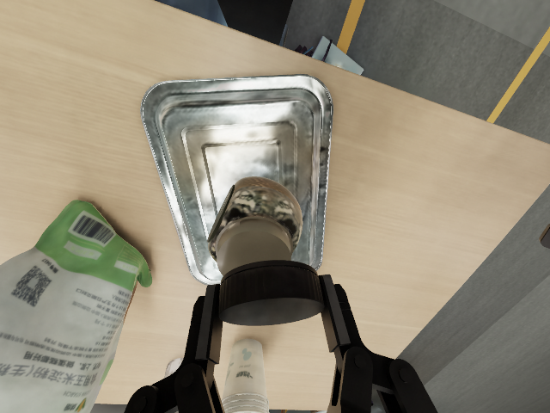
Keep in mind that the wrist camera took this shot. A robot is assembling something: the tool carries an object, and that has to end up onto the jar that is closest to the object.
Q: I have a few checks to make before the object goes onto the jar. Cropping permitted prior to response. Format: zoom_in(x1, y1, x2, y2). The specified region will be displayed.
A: zoom_in(180, 200, 340, 360)
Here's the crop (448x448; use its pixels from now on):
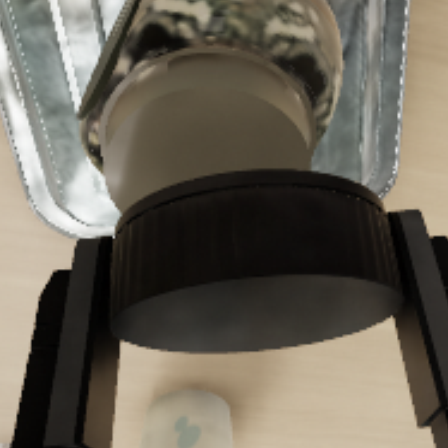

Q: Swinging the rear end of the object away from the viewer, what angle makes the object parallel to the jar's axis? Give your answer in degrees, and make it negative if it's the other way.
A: -22.8

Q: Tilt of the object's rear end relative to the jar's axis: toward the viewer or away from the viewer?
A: Away

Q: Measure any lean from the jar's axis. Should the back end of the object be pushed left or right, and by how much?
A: Left, 1.5°

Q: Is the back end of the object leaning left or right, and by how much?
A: Right, 1.5°

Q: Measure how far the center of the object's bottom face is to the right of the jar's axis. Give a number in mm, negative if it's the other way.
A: 10.7

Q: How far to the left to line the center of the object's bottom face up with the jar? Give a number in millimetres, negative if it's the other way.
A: 10.7

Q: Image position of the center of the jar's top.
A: (208, 174)

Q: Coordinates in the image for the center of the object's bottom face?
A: (251, 229)

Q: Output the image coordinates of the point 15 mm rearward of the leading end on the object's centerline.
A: (256, 298)

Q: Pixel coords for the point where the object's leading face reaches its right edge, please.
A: (382, 221)

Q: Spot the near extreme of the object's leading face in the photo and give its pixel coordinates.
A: (257, 168)

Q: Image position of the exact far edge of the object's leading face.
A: (247, 272)

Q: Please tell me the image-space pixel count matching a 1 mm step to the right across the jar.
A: 3.8

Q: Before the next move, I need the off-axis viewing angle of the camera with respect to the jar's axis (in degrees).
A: 41.6°

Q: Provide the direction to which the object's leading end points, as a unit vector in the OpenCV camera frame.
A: [-0.08, -0.75, 0.65]

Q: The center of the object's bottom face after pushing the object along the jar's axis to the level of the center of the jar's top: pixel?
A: (248, 173)
